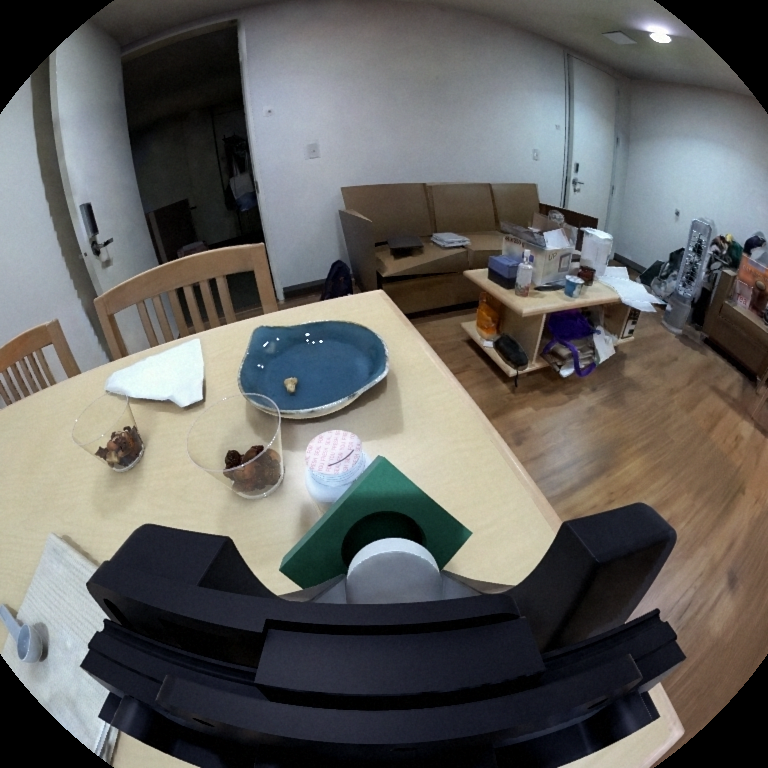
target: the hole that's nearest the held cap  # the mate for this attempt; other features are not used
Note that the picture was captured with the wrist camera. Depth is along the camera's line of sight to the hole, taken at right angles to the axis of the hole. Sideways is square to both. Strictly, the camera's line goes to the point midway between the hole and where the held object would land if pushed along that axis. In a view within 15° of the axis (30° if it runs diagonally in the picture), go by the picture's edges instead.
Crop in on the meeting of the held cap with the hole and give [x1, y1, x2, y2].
[300, 460, 480, 640]
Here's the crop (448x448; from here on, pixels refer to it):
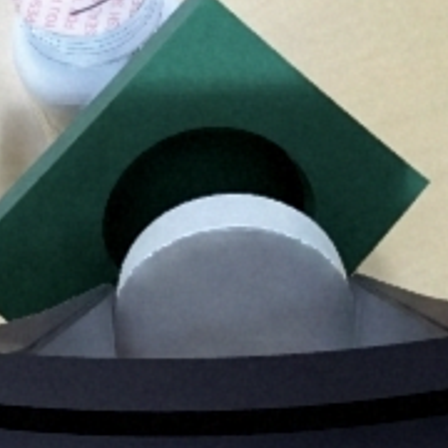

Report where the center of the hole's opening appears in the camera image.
(212, 229)

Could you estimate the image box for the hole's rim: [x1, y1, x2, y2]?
[102, 127, 317, 323]

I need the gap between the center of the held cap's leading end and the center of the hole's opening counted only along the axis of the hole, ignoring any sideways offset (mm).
15.2 mm

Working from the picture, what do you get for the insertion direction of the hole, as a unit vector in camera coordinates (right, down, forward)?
[-0.17, 0.17, 0.97]

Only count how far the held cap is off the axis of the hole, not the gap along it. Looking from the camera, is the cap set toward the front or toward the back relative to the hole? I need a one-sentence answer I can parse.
It is set toward the back.

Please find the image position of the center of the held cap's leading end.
(232, 294)

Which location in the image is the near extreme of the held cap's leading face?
(184, 202)

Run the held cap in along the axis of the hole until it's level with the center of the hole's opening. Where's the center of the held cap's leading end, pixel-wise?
(218, 266)

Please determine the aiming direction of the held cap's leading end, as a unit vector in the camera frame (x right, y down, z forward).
[0.00, 0.14, 0.99]

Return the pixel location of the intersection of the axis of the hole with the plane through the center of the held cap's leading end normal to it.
(226, 254)

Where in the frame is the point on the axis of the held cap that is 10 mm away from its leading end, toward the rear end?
(233, 317)

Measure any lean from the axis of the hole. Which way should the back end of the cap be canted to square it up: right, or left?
It should be canted right.

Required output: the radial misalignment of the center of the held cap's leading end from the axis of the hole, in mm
9.1 mm
